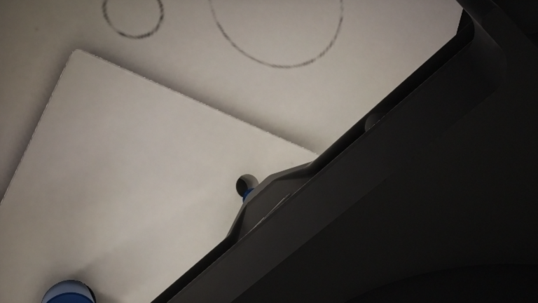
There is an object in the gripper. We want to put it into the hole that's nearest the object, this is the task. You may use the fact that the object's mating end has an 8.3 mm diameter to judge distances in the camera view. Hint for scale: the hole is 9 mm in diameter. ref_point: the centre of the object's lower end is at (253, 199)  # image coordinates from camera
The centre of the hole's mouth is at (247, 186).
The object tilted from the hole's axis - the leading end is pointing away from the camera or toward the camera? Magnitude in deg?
Can't tell exactly from this view: somewhere between 5° toward and 28° away. I'd look again from closer, or from another side.

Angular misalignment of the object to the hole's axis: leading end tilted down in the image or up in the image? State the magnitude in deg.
Unclear from this view: probably between 29° up and 5° down. A closer look or another angle would help.

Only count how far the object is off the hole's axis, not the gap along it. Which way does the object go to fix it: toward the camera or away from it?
Away from the camera, 1 mm.

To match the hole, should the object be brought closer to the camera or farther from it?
Farther
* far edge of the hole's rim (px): (259, 183)
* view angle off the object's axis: 17°
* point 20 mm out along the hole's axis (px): (266, 181)
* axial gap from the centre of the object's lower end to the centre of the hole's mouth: 7 mm
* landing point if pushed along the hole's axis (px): (247, 200)
